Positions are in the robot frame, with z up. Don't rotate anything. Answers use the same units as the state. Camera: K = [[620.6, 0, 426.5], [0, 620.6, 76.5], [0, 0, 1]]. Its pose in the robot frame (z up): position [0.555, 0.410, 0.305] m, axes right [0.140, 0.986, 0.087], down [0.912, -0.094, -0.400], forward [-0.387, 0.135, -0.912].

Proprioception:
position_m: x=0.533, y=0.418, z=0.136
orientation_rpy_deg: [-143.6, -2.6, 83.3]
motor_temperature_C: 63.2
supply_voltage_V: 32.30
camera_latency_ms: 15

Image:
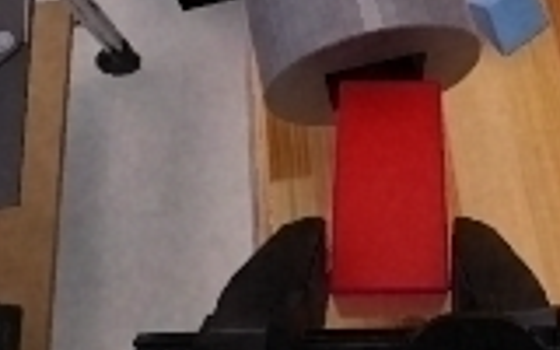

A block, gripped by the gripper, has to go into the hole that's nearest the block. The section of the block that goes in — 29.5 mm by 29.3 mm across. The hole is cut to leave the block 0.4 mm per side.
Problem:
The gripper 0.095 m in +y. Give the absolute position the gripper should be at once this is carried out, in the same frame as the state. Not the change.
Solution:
x=0.533, y=0.513, z=0.136
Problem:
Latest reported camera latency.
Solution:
15 ms
